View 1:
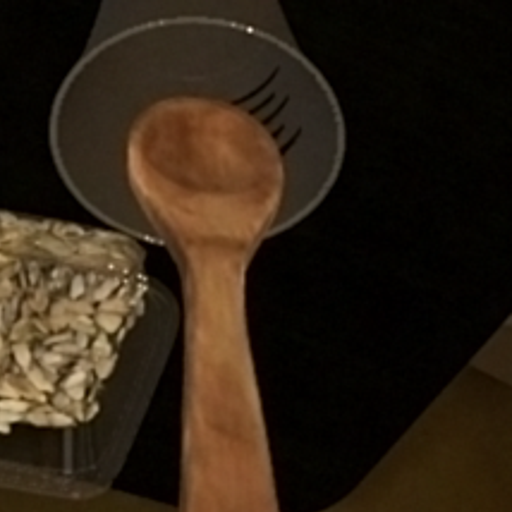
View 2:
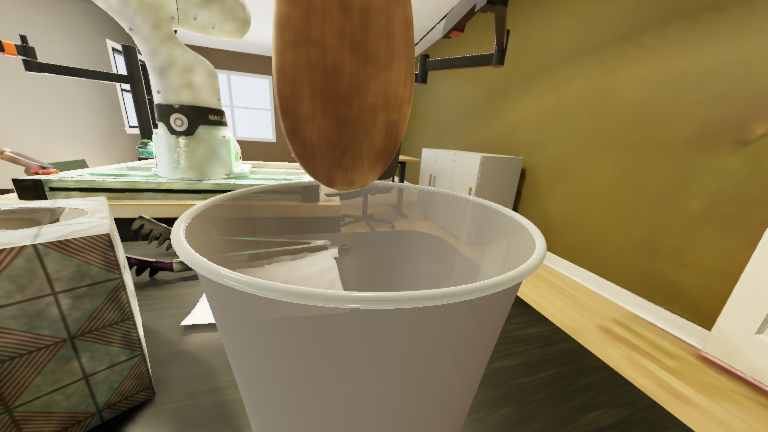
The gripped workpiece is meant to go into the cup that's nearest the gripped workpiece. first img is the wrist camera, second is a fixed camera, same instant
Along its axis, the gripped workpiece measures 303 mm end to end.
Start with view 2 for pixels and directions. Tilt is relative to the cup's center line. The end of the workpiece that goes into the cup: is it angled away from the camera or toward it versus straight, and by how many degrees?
Toward the camera, 3°
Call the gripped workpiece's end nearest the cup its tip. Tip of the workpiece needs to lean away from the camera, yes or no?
Yes
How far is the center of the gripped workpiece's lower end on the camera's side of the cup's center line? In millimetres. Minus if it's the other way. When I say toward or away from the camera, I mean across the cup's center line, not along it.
-13.8
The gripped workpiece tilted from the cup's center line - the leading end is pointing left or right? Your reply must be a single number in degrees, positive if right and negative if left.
+1
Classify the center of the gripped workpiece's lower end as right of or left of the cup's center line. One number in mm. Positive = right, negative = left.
-8.4
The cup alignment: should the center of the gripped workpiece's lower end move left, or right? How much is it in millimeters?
right, 8.4 mm
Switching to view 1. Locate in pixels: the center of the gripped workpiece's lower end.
[199, 105]
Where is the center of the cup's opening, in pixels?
[197, 142]
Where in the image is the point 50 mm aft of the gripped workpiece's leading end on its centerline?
[206, 171]
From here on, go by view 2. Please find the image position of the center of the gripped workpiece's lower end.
[346, 190]
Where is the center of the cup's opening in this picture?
[370, 205]
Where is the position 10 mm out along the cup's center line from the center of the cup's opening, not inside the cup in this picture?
[372, 174]
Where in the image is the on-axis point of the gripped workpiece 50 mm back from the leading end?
[345, 35]
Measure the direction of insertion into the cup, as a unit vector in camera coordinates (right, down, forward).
[-0.06, 0.95, 0.30]
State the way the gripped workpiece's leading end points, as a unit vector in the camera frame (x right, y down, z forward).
[-0.03, 0.97, 0.24]
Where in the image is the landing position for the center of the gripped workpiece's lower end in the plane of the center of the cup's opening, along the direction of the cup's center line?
[346, 194]
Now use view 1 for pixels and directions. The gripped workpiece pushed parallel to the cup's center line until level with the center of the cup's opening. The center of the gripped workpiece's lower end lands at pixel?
[199, 103]
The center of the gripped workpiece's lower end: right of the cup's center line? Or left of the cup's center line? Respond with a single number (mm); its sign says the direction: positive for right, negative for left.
+1.3
